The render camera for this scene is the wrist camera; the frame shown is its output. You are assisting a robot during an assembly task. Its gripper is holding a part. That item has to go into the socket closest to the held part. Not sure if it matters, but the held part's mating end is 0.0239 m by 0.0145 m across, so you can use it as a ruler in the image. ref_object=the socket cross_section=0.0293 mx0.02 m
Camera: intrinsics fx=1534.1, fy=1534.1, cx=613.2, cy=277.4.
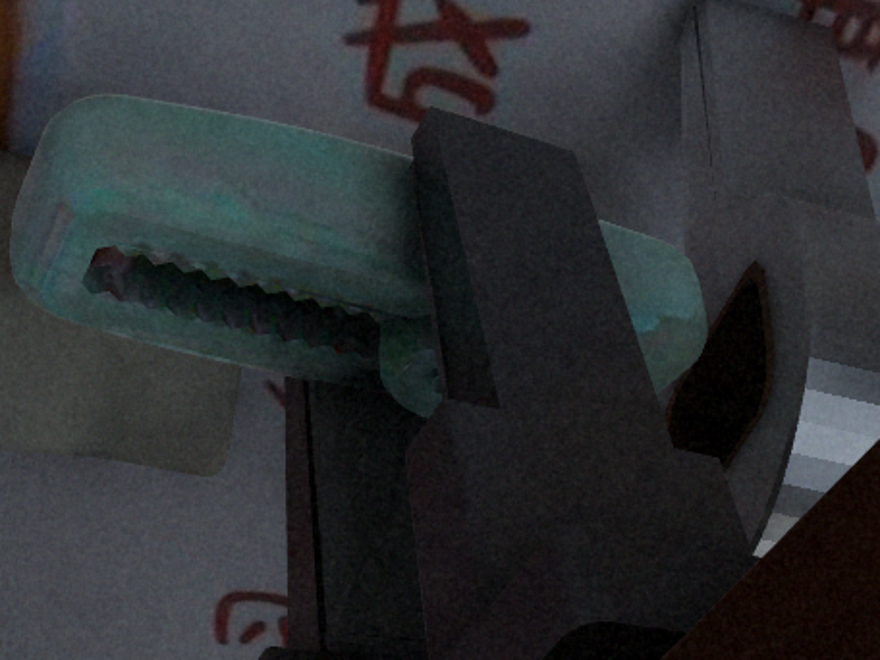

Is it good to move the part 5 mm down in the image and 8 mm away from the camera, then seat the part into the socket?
No. Swing the part's back end 13° away from the camera, pivoting on its leading end. Turn it 7° counterclockwise, as seen from its back end. Then make that move, and slide it straight in.
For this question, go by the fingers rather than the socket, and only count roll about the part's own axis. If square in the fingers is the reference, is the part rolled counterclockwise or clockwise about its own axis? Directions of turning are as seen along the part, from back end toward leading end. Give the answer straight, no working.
Clockwise
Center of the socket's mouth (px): (713, 402)
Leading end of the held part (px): (671, 346)
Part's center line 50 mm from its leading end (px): (236, 242)
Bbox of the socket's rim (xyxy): [668, 280, 766, 521]
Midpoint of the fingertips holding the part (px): (424, 262)
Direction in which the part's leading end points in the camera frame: [0.86, 0.22, 0.46]
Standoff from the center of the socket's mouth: 9 mm
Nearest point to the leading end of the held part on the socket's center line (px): (642, 386)
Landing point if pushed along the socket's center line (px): (744, 363)
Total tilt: 13°
